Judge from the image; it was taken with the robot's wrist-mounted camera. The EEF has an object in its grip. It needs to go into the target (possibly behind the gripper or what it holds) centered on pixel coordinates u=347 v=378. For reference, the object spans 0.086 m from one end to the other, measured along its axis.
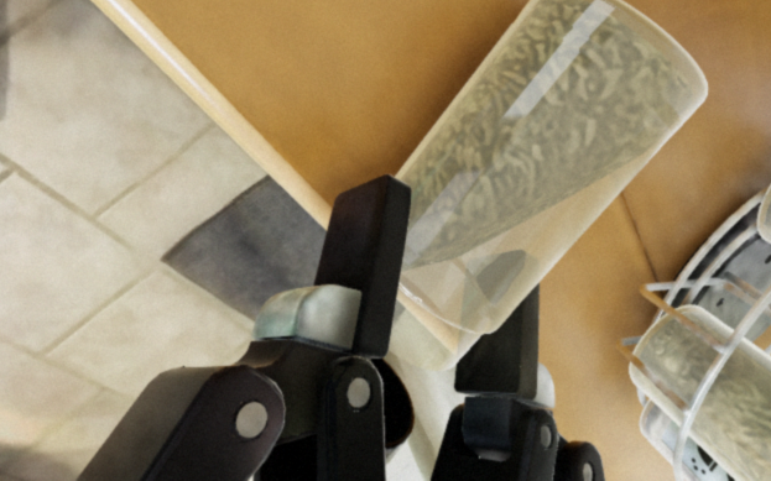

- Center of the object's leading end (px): x=398, y=308
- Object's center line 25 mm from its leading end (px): x=457, y=237
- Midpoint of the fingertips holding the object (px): x=443, y=223
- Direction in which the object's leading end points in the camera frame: [-0.60, 0.77, 0.22]
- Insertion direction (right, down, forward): [-0.56, 0.81, 0.17]
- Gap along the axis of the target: 26.9 mm
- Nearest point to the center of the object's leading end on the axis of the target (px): x=400, y=303
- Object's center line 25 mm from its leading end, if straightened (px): x=452, y=232
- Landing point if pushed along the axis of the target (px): x=343, y=385
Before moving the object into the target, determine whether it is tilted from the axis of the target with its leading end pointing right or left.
Left
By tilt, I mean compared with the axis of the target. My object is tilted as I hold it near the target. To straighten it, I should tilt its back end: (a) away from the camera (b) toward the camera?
a
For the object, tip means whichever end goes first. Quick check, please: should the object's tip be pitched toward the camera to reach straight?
Yes
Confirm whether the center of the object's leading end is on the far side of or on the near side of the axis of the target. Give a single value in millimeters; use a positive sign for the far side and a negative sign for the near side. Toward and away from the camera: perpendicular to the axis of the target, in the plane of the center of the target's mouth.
-3.7
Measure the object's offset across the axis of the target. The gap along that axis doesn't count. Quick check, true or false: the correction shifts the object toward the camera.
False
